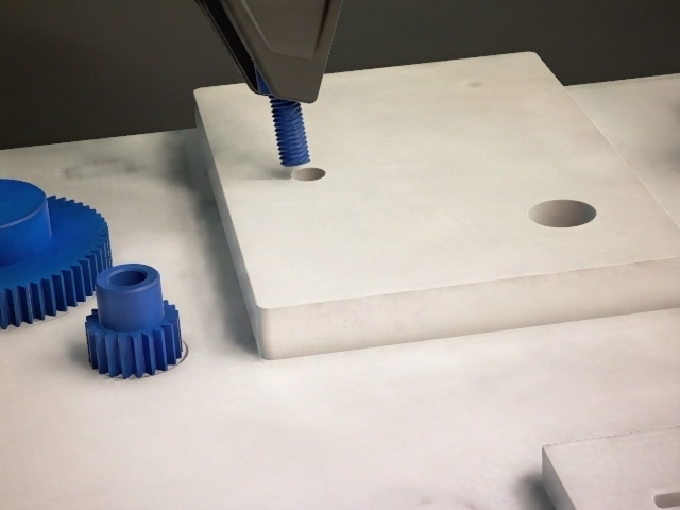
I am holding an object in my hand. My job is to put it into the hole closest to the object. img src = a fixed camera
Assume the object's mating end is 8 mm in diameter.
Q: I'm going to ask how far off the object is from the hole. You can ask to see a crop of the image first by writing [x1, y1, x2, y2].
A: [230, 80, 360, 210]
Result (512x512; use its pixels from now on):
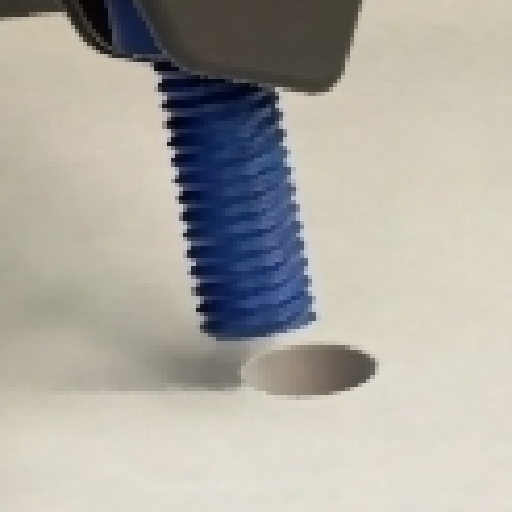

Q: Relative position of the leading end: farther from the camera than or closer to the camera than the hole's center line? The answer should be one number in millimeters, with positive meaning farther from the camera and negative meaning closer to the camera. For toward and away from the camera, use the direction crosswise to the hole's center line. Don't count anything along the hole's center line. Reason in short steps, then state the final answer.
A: Leading end at (259, 326), hole at (308, 369)
Gap along the axis ≈ 3.8 mm
Pushed straight in, it lands at (262, 378)
Its miss has a component of 6.0 px closer to the camera
Scale that way ≈ 5.67 px/mm
Offset = 6.0 / 5.67 = 1.1 mm
So: -1.1

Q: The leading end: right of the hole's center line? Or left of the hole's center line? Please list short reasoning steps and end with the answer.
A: Leading end at (259, 326), hole at (308, 369)
Gap along the axis ≈ 3.8 mm
Pushed straight in, it lands at (262, 378)
Its miss has a component of 46.1 px left
Scale that way ≈ 14.78 px/mm
Offset = 46.1 / 14.78 = 3.1 mm
So: left

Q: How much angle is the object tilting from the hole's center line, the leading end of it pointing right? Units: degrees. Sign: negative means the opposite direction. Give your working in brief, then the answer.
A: Leading end at (259, 326)
10 mm back along its center line: (234, 182)
If it were straight, that would be at (249, 187)
The difference has a component of 14.7 px left
At about 14.95 px/mm, that's 14.7 / 14.95 = 1.0 mm
Its tail end leans asin(1.0 / 10) = 6° that way, so its leading end points right
So: 6

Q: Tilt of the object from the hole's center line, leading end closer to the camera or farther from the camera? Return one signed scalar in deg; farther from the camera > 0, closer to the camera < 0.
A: -10

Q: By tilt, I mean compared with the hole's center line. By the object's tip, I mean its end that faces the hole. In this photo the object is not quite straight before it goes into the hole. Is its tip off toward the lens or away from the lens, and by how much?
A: Toward the lens, 10°

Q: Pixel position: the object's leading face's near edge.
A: (258, 339)

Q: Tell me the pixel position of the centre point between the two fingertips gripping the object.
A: (207, 69)

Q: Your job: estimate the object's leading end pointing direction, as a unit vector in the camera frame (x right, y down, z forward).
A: [0.16, 0.95, 0.26]

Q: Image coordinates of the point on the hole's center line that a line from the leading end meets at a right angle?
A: (304, 317)

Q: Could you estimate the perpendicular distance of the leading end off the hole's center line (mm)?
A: 3.3 mm
